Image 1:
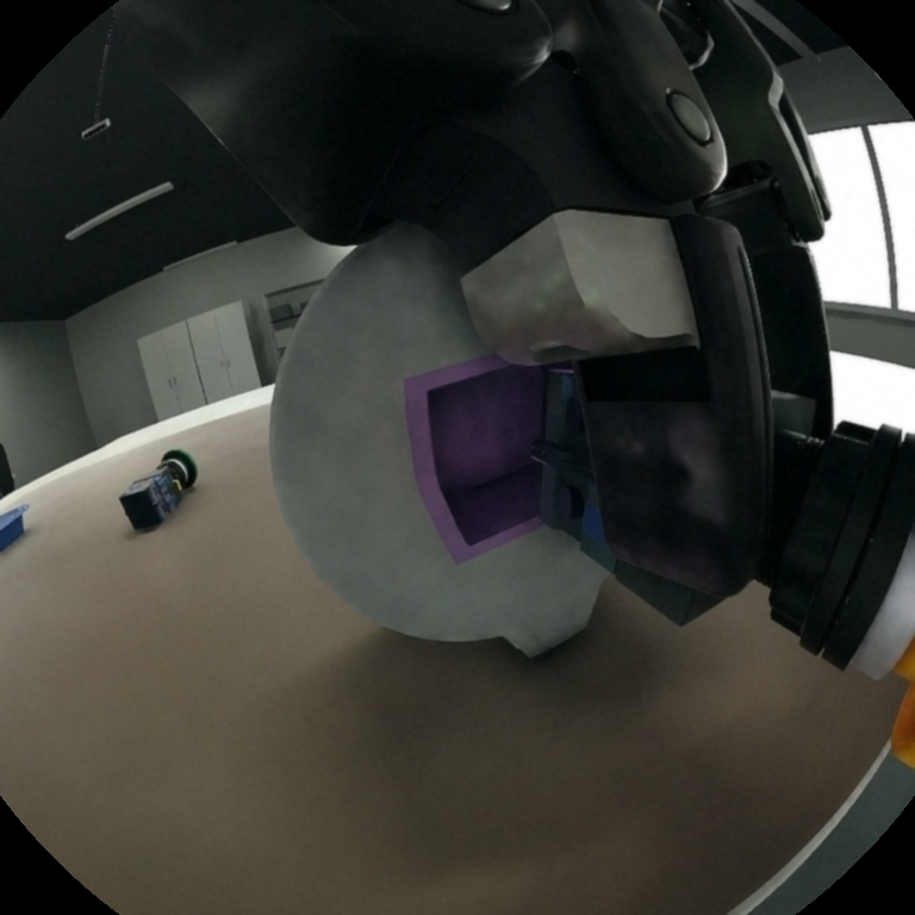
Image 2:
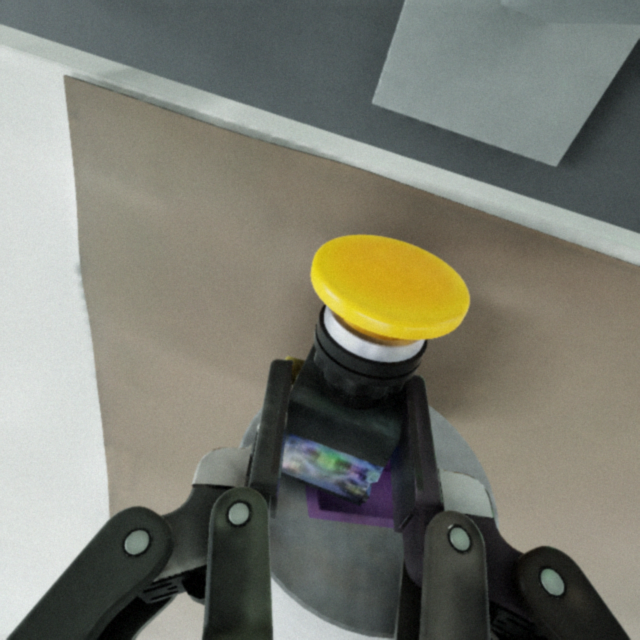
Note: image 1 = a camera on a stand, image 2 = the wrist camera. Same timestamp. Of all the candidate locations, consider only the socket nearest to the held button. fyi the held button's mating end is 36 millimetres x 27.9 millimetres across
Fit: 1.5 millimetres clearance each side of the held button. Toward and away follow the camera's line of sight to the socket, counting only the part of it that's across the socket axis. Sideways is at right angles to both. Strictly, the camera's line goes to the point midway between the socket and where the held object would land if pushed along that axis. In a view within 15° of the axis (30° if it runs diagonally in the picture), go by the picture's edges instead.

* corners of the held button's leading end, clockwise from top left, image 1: (531, 369), (658, 373), (644, 490), (523, 515)
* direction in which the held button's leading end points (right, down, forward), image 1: [-0.37, -0.26, 0.89]
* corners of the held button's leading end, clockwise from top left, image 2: (295, 408), (381, 440), (367, 509), (267, 470)
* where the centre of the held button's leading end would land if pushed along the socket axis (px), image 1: (595, 437)
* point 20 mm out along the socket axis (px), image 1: (603, 476)

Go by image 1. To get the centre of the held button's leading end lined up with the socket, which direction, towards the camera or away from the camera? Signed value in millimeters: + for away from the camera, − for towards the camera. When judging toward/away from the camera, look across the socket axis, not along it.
-14

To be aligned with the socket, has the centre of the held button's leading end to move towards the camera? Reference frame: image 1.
yes
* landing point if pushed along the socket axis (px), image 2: (327, 456)

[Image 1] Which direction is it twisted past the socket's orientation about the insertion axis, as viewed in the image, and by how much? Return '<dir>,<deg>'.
clockwise,15

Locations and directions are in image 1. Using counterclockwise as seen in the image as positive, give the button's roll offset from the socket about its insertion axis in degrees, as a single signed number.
-15
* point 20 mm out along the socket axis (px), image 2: (385, 439)
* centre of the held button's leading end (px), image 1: (599, 438)
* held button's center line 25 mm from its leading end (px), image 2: (343, 410)
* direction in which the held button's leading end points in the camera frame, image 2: [-0.18, 0.77, 0.61]

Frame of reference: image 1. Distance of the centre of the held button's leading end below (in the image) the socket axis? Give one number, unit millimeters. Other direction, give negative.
-6
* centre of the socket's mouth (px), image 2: (369, 472)
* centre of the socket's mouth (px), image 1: (532, 443)
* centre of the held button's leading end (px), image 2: (328, 454)
